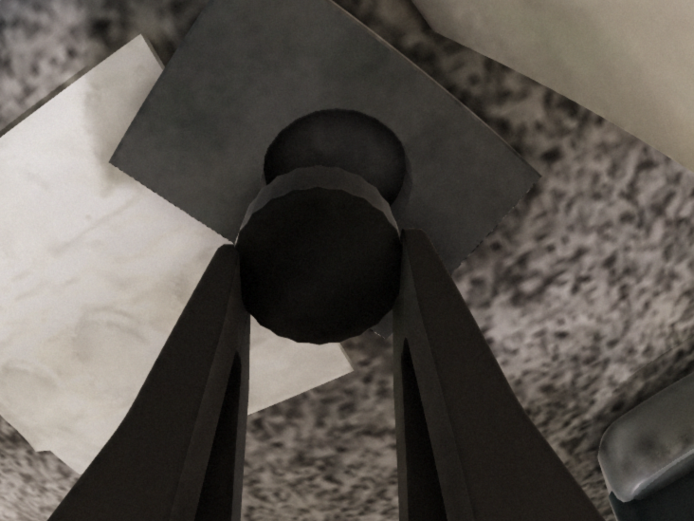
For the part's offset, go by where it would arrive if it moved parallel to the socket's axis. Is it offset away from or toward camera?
Away
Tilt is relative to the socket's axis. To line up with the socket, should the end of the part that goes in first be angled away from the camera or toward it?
toward
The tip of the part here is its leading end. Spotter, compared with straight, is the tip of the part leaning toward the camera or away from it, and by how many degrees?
Away from the camera, 4°
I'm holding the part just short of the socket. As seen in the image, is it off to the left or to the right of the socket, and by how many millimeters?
To the left, 3 mm
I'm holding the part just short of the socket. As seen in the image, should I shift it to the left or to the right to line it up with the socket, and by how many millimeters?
To the right, 3 mm
